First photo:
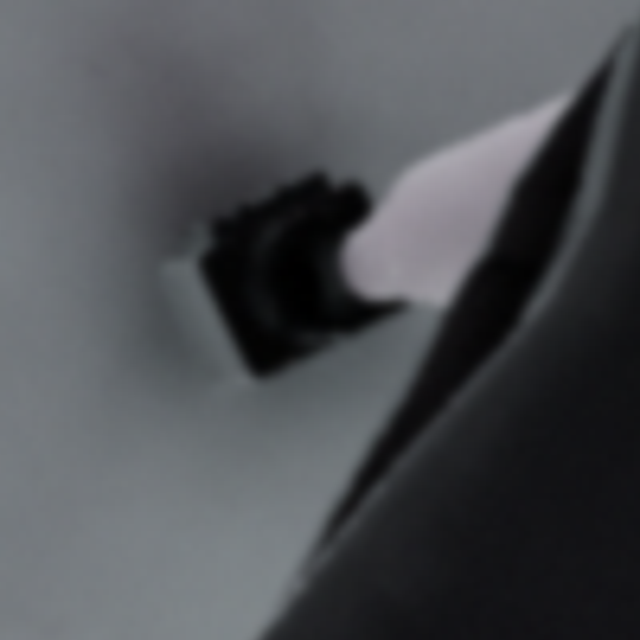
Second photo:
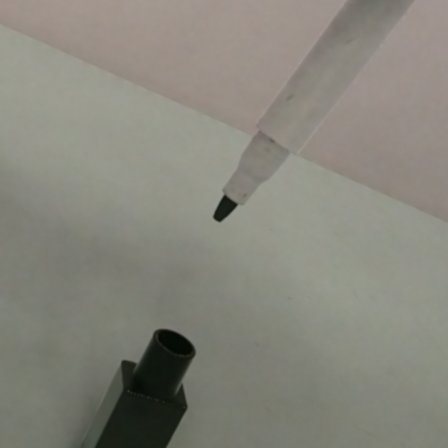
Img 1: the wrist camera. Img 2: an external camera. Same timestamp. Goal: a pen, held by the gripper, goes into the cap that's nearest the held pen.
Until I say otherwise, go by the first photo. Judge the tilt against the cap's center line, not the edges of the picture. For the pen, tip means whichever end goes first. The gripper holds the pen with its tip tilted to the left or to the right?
The tip is tilted to the left.

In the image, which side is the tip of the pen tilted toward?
Left

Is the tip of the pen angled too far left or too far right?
Too far left

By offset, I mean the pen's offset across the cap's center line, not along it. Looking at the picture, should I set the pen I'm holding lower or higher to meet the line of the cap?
higher

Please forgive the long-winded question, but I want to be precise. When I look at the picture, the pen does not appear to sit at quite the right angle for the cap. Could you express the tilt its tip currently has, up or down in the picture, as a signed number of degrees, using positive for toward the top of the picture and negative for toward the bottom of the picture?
-4°

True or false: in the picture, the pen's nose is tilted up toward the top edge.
False

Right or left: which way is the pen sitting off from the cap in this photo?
left
